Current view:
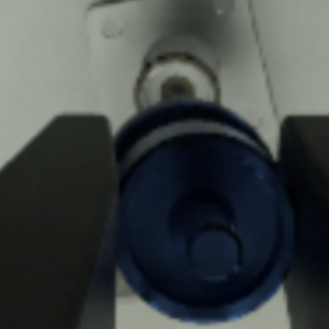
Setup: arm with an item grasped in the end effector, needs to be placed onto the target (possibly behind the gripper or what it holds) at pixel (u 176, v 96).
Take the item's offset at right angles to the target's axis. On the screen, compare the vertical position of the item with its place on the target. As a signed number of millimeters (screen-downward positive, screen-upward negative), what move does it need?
-3 mm
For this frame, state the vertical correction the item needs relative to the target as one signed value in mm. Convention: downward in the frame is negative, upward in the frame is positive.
+3 mm
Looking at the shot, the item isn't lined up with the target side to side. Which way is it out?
Right
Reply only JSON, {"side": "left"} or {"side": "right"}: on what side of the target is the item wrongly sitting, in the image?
{"side": "right"}
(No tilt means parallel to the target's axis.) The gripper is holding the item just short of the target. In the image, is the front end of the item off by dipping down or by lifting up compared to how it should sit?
down
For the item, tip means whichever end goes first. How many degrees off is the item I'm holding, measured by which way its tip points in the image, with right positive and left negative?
-6°
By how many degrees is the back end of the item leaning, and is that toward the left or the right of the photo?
6°, toward the right.
